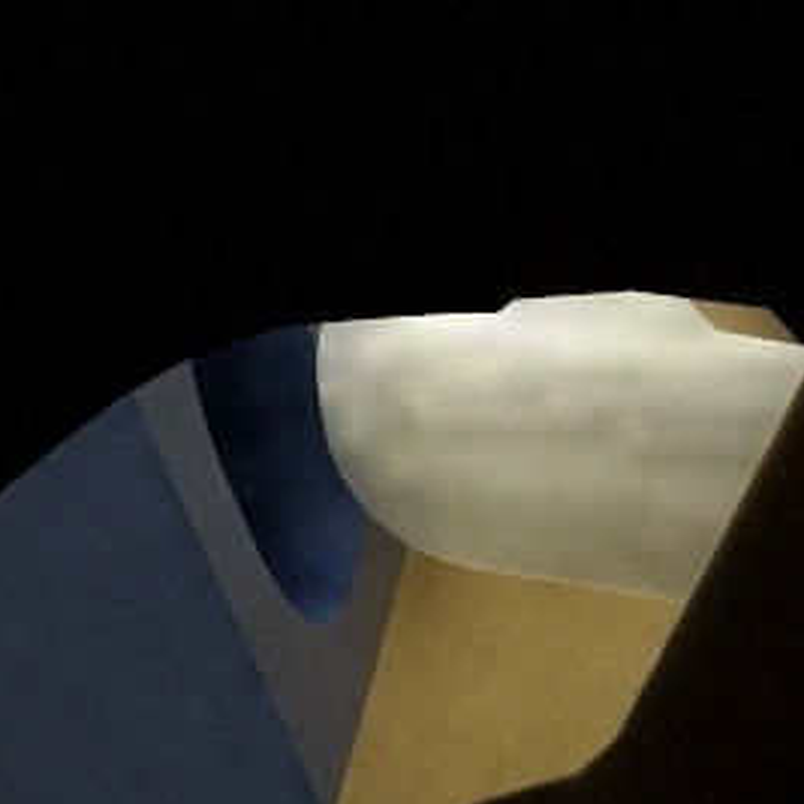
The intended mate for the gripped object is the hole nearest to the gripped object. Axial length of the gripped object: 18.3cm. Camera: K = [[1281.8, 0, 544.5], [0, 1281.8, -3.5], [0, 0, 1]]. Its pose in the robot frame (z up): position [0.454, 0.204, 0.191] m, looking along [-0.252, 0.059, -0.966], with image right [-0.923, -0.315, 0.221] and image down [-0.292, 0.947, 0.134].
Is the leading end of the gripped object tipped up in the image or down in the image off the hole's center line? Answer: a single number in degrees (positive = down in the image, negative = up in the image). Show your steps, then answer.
Leading end at (327, 371)
30 mm back along its center line: (688, 412)
If it were straight, that would be at (678, 288)
The difference has a component of 122.9 px down in the image
At about 13.46 px/mm, that's 122.9 / 13.46 = 9.1 mm
Its rear end leans asin(9.1 / 30) = 18° that way, so its leading end points up in the image
Final answer: -18
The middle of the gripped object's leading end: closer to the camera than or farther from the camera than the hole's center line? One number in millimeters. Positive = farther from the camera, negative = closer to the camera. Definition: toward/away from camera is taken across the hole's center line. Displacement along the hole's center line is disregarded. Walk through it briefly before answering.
Leading end at (327, 371), hole at (281, 420)
Gap along the axis ≈ 4.6 mm
Pushed straight in, it lands at (277, 382)
Its miss has a component of 1.6 px farther from the camera
Scale that way ≈ 5.31 px/mm
Offset = 1.6 / 5.31 = 0.3 mm
Final answer: 0.3
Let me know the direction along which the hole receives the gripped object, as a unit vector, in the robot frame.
[0.75, 0.56, -0.34]
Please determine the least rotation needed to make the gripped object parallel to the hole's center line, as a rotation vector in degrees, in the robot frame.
[10, -4, 14]
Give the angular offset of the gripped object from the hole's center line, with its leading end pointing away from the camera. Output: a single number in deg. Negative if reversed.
2
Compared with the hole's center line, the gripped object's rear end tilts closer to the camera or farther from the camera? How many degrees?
Closer, 2 degrees
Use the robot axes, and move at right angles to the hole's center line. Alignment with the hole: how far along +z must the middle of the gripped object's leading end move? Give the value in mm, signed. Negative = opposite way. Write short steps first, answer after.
Move down in the image ≈ 3.0 mm, along [-0.41, 0.81, 0.42]
Move farther from the camera ≈ -0.3 mm, along [-0.51, 0.17, -0.84]
z: 3.0 × 0.42 + -0.3 × -0.84 = 1.5 mm
Final answer: 1.5
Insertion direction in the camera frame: [-0.95, 0.27, 0.17]
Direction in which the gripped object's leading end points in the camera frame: [-0.96, -0.03, 0.27]
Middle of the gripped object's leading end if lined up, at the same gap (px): (332, 408)
